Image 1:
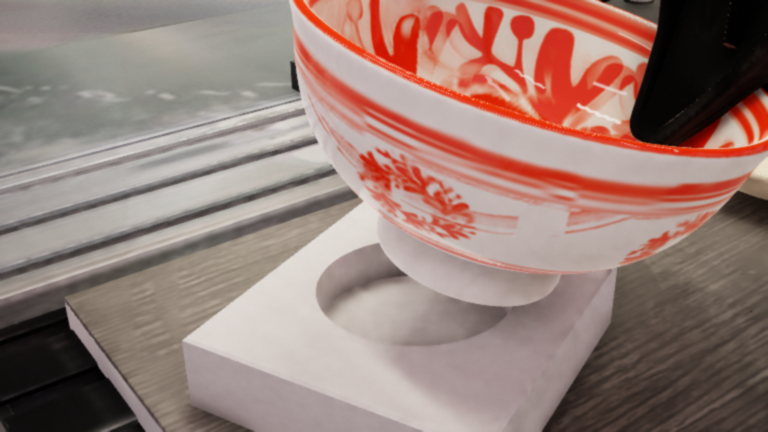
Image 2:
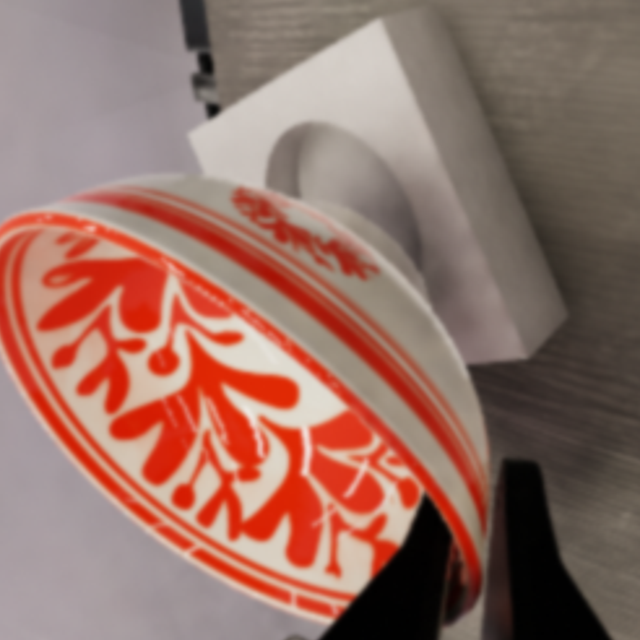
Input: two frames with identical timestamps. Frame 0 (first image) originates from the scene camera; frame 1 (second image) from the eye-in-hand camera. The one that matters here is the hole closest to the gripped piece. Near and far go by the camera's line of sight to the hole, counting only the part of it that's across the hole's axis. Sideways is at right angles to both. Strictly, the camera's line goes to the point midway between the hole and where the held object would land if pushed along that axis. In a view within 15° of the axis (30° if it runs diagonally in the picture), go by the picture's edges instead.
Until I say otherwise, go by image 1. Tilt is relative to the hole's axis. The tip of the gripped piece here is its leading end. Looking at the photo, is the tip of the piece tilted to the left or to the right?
To the left.
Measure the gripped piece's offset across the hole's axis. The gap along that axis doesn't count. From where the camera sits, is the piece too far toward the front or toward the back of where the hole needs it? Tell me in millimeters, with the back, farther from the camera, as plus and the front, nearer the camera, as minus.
-1 mm
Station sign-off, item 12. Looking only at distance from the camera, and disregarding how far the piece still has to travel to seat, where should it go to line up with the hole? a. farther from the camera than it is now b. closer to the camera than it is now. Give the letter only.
a
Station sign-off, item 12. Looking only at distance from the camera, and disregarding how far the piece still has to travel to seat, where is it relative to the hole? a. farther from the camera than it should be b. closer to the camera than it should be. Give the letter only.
b
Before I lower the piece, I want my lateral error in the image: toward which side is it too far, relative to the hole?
The right.
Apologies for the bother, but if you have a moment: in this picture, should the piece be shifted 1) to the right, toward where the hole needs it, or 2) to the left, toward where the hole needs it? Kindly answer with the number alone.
2
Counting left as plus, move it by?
13 mm
